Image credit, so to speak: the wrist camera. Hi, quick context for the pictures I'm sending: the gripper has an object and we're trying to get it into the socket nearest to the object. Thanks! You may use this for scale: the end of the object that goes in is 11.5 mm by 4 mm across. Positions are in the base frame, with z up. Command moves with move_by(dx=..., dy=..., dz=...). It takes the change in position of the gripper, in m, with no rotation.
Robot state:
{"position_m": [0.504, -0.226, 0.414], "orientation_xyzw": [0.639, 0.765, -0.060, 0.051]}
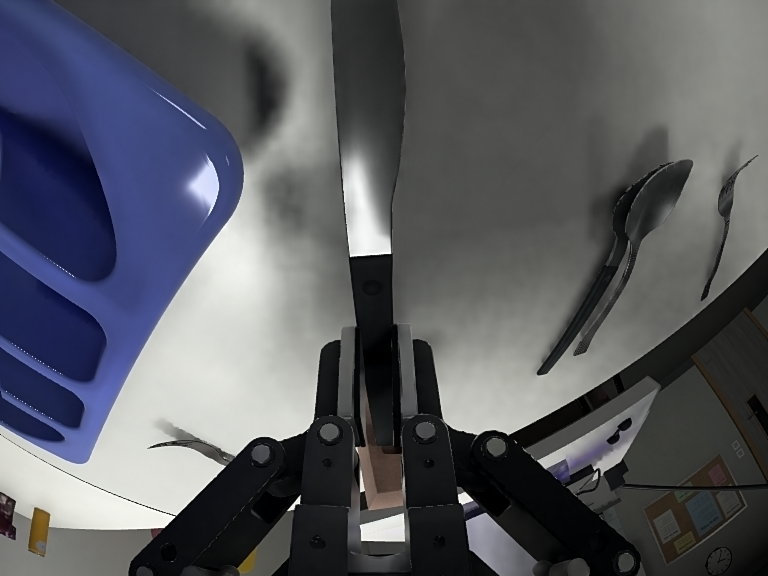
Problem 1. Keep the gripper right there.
move_by(dx=0.000, dy=0.000, dz=0.000)
